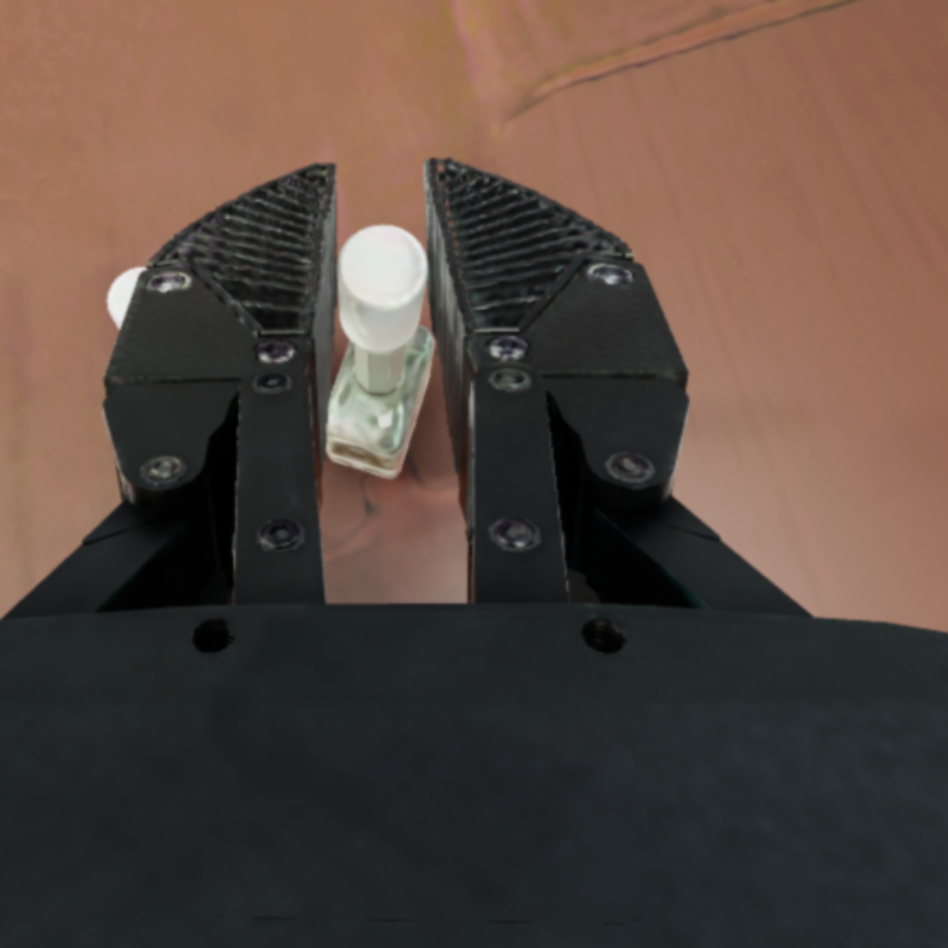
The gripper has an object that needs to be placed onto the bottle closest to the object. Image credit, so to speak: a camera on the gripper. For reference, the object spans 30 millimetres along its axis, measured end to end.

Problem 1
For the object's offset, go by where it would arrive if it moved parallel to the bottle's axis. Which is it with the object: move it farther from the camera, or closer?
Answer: Move it farther from the camera, 5.6 mm.
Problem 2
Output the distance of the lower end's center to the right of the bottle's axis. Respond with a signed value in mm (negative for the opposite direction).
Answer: 0.0
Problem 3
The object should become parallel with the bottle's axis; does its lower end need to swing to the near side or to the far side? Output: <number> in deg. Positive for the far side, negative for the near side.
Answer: -7
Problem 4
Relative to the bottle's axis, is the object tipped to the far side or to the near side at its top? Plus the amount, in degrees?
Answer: near side, 7°
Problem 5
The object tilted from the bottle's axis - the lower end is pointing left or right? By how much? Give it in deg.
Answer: left, 1°
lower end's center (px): (379, 313)
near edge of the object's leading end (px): (379, 352)
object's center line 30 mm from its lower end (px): (382, 265)
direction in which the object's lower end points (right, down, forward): [0.04, 0.30, 0.95]
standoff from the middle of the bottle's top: 23.4 mm
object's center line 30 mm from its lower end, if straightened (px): (380, 245)
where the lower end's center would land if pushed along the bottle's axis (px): (379, 354)
